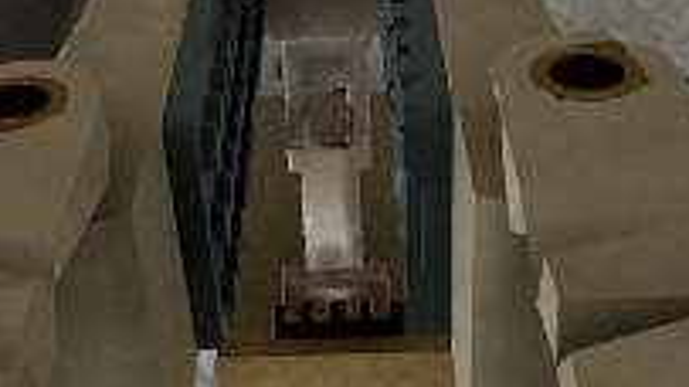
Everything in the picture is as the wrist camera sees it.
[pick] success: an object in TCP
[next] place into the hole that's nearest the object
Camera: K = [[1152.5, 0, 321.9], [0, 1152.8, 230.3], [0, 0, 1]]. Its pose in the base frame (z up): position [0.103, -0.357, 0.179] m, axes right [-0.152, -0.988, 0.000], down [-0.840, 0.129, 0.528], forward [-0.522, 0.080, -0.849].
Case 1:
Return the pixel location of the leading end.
[336, 315]
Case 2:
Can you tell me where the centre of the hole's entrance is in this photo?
[338, 320]
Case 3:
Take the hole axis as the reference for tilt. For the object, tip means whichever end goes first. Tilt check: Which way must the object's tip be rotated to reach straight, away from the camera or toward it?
The tip must be rotated 6° away from the camera.
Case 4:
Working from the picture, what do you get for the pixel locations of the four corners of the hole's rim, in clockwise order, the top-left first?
[273, 304], [402, 300], [406, 336], [271, 340]
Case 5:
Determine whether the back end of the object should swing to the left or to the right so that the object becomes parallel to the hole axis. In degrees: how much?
1° right
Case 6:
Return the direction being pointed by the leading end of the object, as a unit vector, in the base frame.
[-0.99, 0.11, 0.11]
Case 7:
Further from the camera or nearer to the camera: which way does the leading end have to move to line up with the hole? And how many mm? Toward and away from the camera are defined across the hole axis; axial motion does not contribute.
0.2 mm further
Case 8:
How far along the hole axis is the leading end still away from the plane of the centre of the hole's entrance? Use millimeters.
0.9 mm
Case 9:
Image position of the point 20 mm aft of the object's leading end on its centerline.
[329, 163]
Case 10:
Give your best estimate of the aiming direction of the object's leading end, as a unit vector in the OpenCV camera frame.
[0.04, 0.90, 0.43]
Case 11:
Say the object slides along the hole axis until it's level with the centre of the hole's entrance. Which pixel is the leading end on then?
[336, 320]
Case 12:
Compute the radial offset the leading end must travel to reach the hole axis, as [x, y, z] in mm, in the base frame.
[0.0, -0.1, -0.2]
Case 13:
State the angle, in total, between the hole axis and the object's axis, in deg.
6
